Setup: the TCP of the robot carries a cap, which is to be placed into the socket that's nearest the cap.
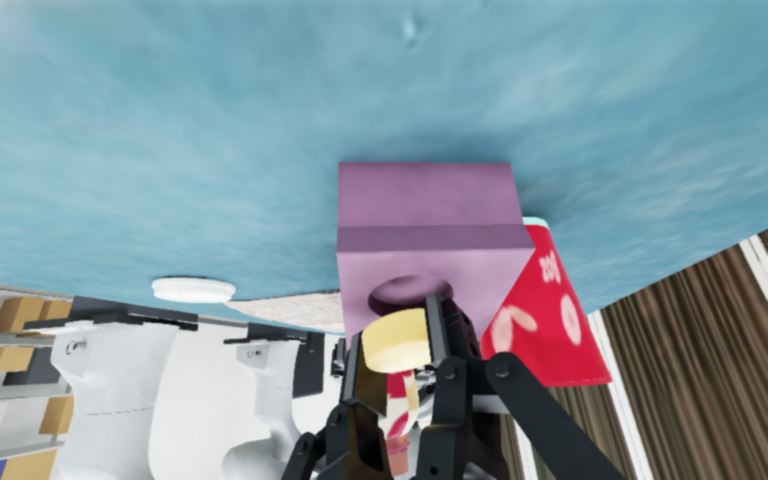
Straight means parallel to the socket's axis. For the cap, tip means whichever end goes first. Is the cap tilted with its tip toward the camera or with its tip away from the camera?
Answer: It's tilted 4° with its tip toward the camera.
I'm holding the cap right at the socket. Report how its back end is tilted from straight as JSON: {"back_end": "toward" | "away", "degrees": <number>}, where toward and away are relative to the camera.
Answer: {"back_end": "away", "degrees": 4}
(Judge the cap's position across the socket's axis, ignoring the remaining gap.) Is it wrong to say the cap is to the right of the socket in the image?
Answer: Yes
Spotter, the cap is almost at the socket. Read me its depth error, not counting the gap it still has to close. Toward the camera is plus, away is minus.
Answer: -2.4 mm
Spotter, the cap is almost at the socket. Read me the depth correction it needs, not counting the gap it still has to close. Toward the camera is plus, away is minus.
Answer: +2.4 mm
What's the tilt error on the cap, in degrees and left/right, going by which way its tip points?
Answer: 8° left
